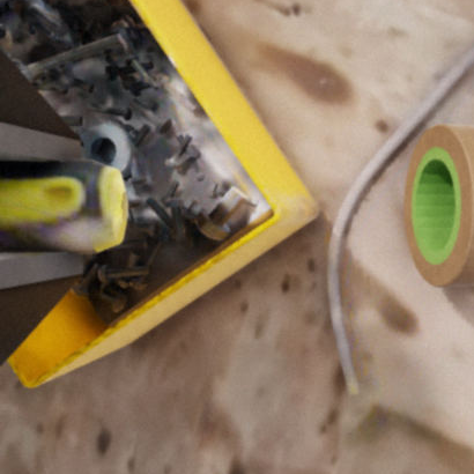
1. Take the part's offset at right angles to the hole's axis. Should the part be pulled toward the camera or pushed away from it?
pulled
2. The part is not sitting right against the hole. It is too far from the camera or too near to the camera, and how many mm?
Too far from the camera, by 14 mm.
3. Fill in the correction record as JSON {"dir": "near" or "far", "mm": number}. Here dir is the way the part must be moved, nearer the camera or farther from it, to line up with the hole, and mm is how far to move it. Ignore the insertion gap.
{"dir": "near", "mm": 14}
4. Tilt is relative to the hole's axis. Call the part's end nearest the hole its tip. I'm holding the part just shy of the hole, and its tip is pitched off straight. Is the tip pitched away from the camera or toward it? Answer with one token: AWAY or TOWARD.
TOWARD
